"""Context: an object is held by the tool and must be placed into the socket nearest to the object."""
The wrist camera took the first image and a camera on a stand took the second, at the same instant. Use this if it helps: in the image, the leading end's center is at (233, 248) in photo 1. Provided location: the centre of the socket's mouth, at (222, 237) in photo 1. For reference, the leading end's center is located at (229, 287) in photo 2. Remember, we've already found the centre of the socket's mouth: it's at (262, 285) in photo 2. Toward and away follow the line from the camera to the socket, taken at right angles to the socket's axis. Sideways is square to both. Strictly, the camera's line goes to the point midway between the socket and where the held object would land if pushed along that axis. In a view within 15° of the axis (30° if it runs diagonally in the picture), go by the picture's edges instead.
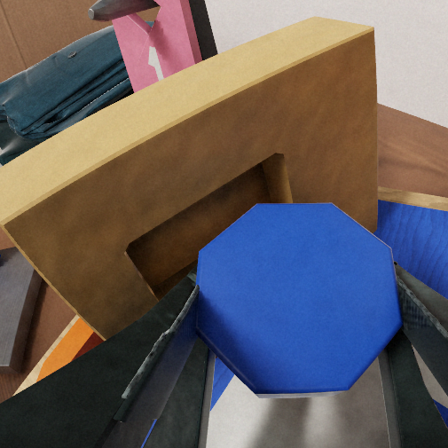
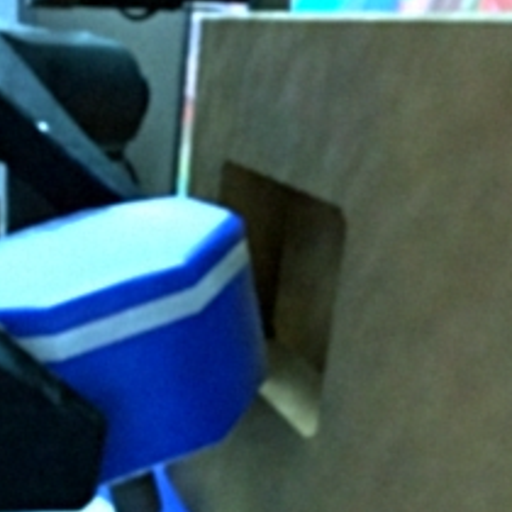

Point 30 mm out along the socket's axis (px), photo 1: (295, 307)
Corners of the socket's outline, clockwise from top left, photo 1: (120, 248), (282, 148), (297, 226), (169, 316)
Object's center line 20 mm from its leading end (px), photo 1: (289, 300)
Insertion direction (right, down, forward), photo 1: [-0.62, -0.38, 0.68]
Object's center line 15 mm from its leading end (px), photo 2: (136, 320)
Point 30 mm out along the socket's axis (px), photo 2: (63, 286)
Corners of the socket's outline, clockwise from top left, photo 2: (222, 156), (349, 210), (313, 444), (204, 335)
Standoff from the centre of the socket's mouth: 5 mm
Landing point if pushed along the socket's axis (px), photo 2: (262, 287)
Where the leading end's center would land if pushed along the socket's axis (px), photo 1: (223, 237)
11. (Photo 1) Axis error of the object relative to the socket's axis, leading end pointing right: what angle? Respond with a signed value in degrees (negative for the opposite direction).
-1
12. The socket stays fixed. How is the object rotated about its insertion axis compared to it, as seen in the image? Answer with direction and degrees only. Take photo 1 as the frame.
counterclockwise 2 degrees
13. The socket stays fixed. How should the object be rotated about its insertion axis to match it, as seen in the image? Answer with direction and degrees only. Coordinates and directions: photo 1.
clockwise 2 degrees
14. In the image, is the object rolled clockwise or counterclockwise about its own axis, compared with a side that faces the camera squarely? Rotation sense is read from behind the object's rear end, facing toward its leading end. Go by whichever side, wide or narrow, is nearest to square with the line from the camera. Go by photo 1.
Clockwise
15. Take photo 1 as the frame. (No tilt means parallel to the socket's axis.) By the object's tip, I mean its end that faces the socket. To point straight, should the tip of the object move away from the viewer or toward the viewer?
away
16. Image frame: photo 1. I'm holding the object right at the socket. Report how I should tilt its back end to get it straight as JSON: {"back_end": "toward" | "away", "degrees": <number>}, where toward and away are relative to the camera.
{"back_end": "toward", "degrees": 18}
